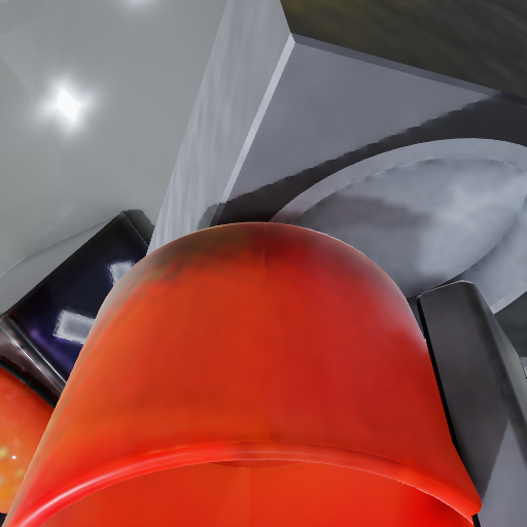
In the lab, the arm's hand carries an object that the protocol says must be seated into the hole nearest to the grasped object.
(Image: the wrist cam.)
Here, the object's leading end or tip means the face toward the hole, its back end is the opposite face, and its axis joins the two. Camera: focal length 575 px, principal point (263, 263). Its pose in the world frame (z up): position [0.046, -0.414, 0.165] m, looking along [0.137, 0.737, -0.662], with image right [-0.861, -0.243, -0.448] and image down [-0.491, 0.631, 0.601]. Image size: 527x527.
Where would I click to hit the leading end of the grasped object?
(255, 356)
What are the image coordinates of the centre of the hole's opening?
(402, 272)
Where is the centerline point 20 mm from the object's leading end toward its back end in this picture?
(255, 450)
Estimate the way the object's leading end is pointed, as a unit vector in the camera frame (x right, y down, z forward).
[-0.02, -0.53, 0.85]
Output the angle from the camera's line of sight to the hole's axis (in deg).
57°
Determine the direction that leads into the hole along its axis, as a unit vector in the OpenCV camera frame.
[-0.15, -0.77, 0.61]
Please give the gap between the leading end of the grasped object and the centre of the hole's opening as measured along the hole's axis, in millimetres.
13 mm
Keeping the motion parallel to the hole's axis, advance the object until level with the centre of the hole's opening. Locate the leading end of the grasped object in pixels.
(244, 293)
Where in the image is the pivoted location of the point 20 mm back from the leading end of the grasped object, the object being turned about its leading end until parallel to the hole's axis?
(274, 473)
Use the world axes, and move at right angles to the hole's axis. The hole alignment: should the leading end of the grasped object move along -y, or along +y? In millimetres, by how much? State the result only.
-y, 8 mm
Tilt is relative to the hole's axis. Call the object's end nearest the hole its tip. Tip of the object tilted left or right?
Right
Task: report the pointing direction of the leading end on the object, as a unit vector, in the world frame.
[0.39, 0.30, -0.87]
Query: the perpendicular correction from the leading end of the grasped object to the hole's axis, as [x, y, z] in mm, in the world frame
[-23.3, -7.8, -17.2]
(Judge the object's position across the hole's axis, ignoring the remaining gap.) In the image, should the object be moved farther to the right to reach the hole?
Yes
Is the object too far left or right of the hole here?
left
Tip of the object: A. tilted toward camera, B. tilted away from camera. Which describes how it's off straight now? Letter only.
B
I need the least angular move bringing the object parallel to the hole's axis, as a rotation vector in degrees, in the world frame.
[-14, -12, -10]
